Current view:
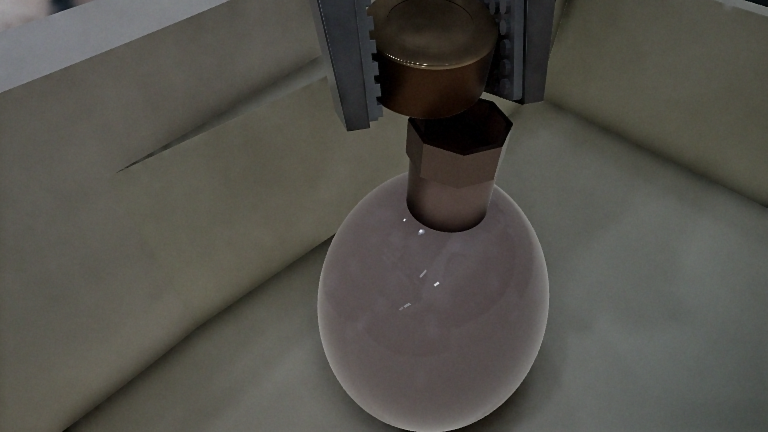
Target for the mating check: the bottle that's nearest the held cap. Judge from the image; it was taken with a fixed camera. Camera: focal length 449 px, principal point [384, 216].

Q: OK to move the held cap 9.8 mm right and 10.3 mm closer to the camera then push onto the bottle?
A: No. Swing the held cap's rear end 8.0° farther from the camera, pivoting on its lower end. Then make that move, and guide it straight on.
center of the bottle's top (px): [460, 121]
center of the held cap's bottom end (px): [423, 77]
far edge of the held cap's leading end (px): [430, 40]
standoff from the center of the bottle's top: 4.1 mm
